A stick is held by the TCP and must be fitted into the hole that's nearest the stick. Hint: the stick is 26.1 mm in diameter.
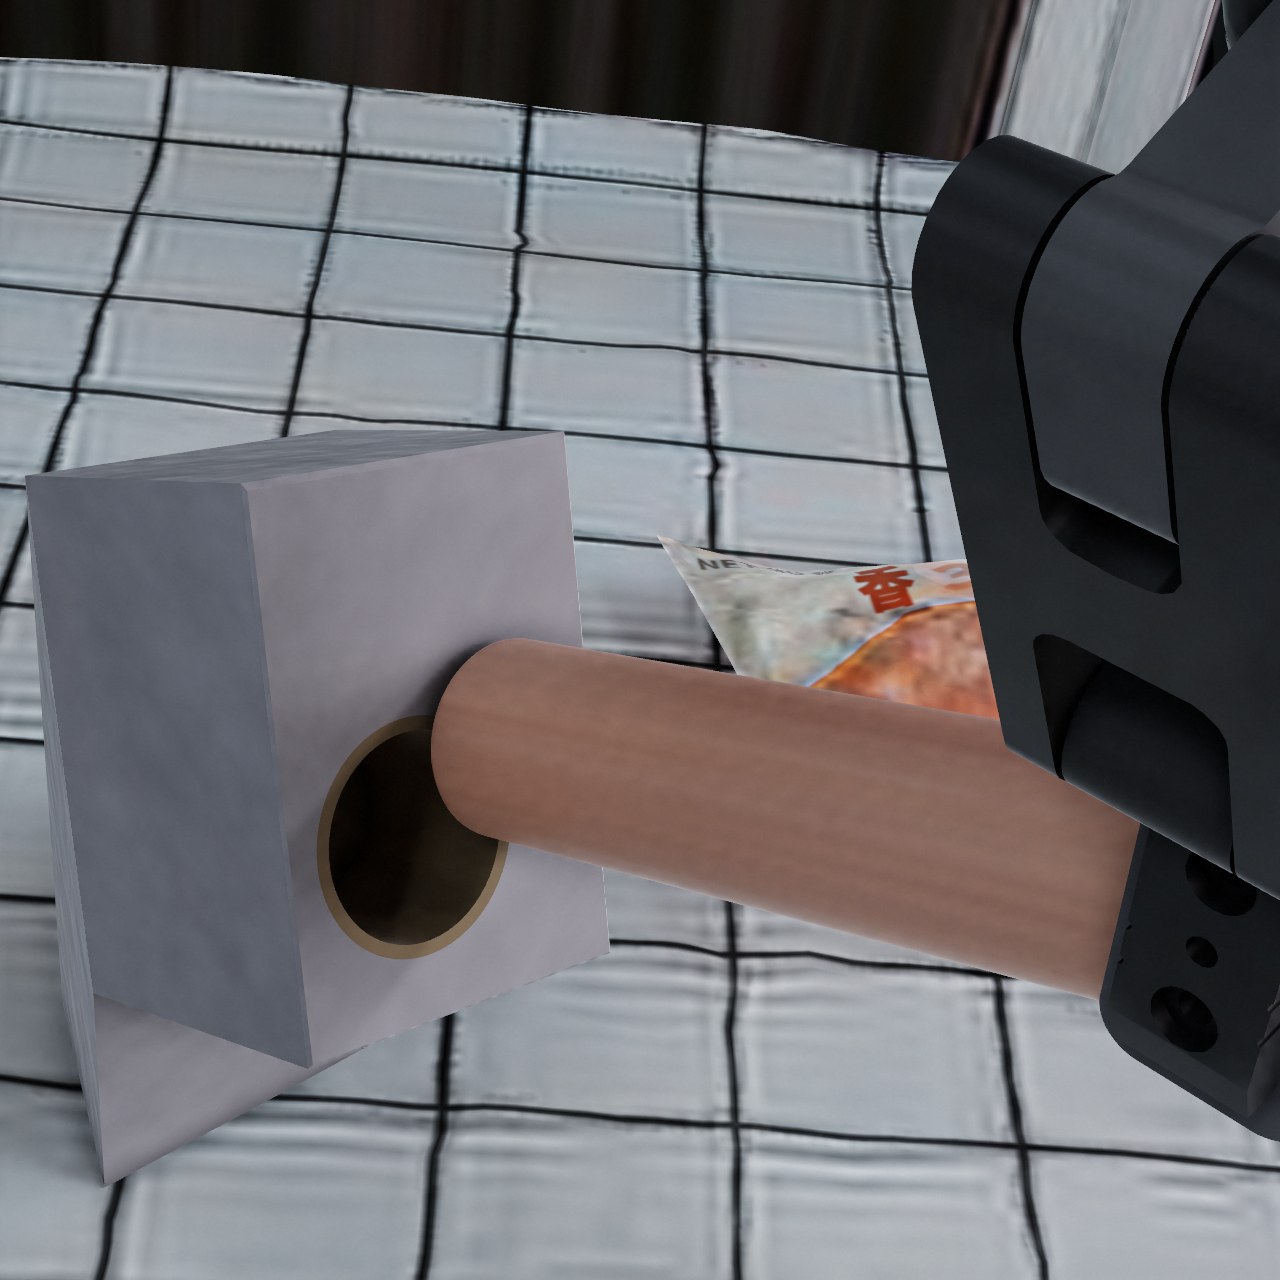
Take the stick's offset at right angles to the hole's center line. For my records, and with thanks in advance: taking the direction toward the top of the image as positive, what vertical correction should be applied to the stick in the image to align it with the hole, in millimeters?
-14.7 mm
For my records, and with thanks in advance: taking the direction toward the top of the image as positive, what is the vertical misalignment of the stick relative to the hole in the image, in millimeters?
+14.7 mm
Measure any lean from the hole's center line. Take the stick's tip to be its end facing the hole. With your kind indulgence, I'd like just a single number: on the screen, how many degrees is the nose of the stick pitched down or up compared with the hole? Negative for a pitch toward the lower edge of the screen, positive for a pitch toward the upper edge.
+2°
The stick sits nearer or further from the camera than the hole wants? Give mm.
Further, 9.8 mm.
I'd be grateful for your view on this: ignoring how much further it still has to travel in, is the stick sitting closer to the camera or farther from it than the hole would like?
farther
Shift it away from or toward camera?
Toward
